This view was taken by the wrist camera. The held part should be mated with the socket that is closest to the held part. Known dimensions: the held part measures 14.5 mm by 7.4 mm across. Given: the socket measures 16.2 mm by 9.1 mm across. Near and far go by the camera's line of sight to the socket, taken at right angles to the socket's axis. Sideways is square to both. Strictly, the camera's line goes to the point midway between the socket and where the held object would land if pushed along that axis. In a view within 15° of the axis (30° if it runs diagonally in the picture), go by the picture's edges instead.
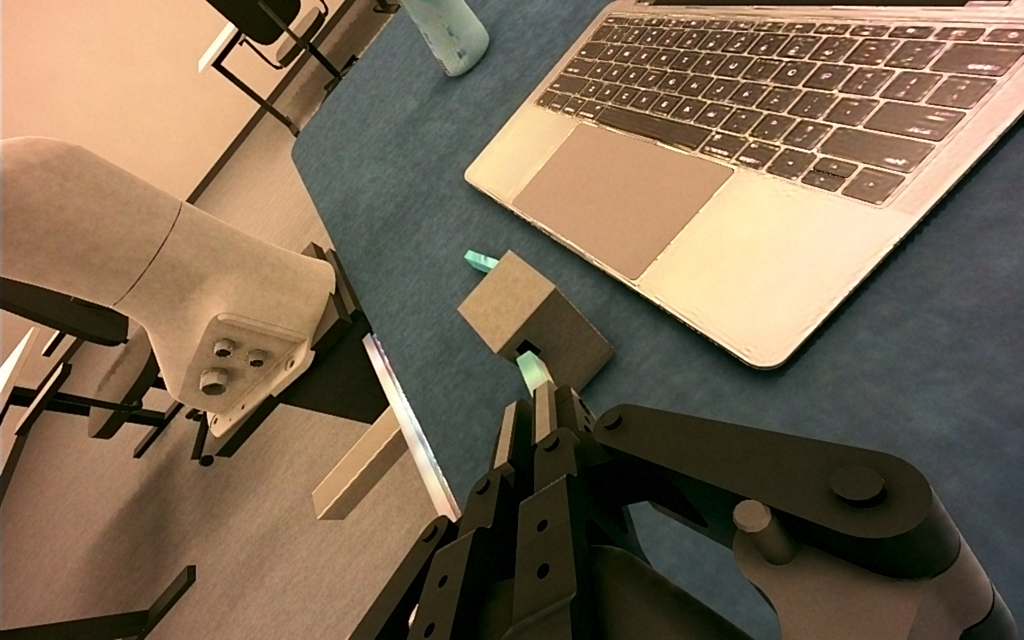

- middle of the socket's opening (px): (527, 352)
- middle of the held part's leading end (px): (530, 360)
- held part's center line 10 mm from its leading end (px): (538, 378)
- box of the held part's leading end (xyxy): [515, 349, 544, 371]
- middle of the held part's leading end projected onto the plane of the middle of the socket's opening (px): (523, 353)
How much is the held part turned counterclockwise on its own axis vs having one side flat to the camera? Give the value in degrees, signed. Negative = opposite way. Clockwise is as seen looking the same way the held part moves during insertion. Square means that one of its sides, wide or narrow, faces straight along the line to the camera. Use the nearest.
16
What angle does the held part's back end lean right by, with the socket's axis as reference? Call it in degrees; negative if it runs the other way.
-16
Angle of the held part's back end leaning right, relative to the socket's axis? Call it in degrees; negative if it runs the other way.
-16
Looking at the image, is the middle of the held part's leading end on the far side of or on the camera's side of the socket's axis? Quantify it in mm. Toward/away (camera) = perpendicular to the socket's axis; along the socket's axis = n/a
camera's side, 1 mm
